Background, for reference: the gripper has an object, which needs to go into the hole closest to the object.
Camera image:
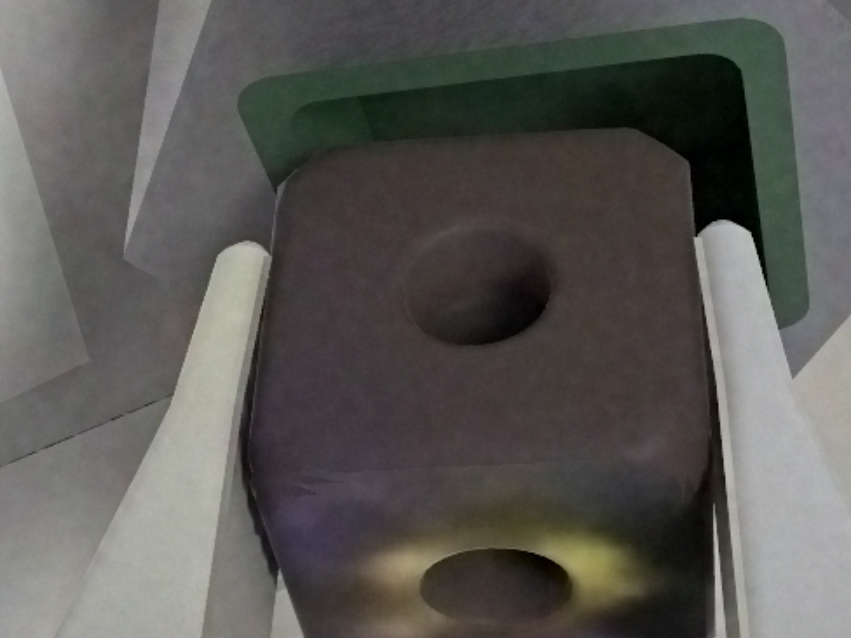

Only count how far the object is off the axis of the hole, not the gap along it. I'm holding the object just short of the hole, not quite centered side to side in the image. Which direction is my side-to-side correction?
Rightward.
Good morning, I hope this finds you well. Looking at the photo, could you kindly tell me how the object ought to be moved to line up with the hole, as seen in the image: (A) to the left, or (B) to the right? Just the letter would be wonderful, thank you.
B
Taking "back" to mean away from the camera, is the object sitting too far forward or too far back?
too far back
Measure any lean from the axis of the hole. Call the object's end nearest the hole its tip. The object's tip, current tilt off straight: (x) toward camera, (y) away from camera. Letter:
y
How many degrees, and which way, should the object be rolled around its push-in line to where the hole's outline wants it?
5° counterclockwise.
